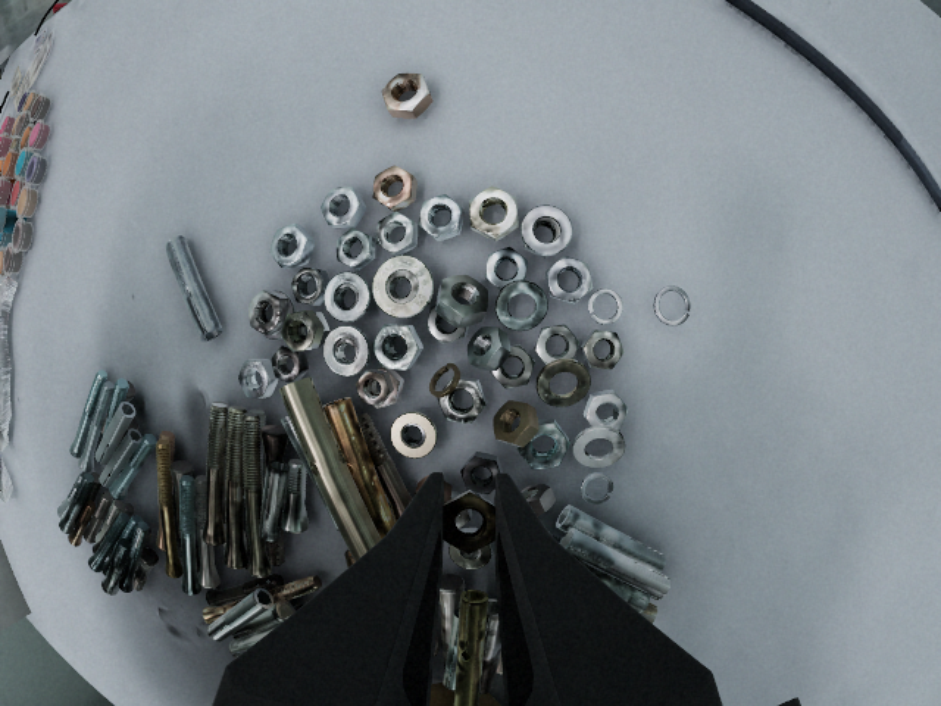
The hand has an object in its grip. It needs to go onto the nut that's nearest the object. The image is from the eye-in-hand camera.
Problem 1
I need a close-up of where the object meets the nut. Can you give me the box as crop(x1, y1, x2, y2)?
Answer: crop(400, 440, 550, 590)
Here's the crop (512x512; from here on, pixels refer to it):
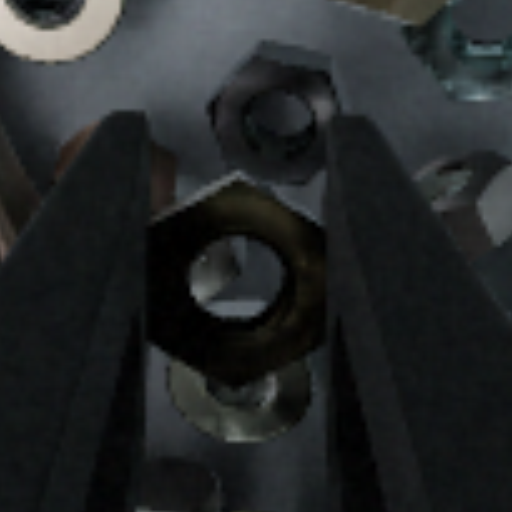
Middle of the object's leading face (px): (235, 271)
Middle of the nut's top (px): (278, 124)
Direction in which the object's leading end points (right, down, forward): [-0.02, 0.23, 0.97]
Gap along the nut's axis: 24.4 mm
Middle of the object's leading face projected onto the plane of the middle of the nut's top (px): (269, 158)
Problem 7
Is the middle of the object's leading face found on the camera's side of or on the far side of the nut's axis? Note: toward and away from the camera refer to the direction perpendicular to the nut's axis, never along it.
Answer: Far side
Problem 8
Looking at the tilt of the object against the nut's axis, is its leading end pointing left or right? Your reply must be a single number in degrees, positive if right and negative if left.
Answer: -4
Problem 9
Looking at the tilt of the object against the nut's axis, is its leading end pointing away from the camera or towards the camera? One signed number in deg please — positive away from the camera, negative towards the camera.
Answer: 19
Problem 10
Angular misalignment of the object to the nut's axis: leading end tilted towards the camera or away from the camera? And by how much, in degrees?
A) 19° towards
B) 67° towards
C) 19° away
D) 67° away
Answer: C
